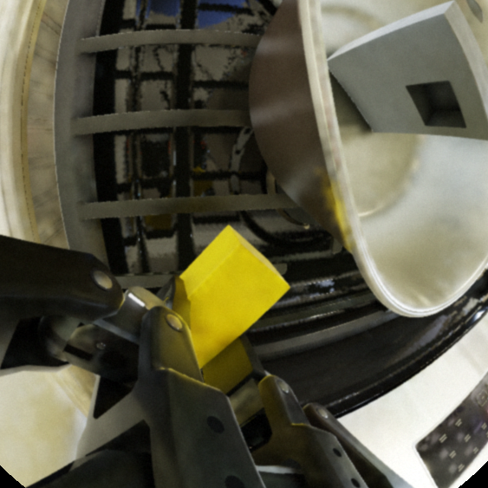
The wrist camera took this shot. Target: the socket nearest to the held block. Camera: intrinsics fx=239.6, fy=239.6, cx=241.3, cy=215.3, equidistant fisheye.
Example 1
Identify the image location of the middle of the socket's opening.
[436, 105]

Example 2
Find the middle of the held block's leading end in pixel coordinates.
[257, 253]

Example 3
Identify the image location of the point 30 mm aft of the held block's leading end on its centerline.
[206, 305]

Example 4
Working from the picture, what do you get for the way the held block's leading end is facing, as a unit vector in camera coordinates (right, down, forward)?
[0.69, -0.73, -0.01]

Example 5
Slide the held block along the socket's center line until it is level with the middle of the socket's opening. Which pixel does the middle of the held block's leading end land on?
[408, 80]

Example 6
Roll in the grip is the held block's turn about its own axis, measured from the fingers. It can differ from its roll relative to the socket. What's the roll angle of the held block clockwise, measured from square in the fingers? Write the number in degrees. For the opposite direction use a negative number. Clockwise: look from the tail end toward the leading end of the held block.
4

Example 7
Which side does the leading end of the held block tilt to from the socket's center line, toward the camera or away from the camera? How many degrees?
Away, 3°

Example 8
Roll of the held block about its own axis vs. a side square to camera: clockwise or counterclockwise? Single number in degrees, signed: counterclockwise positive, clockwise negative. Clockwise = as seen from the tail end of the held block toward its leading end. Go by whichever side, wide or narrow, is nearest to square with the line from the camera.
-25

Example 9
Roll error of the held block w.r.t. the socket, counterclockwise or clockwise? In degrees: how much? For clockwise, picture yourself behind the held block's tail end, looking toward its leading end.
Counterclockwise, 4°

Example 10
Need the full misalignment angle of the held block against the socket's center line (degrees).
3°
